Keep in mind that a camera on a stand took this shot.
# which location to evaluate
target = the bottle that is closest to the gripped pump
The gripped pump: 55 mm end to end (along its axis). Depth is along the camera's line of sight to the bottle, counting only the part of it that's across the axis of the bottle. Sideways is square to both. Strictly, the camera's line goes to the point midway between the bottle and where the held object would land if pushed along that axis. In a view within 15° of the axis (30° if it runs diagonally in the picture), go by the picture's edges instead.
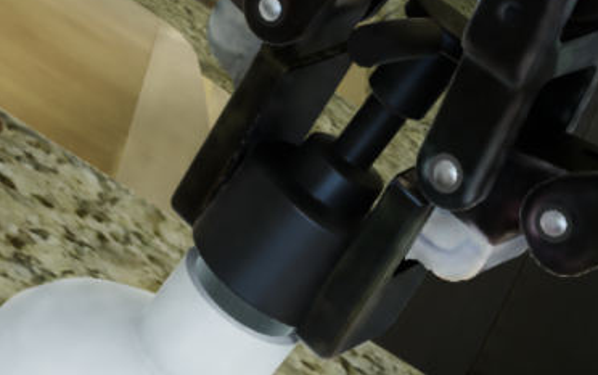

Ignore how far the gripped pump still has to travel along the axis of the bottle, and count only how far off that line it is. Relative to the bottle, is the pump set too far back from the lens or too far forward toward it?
Too far back from the lens, 2.7 mm.
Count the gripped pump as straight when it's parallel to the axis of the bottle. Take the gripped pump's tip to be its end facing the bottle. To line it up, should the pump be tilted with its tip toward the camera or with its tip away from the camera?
Tilt it 4° with its tip away from the camera.
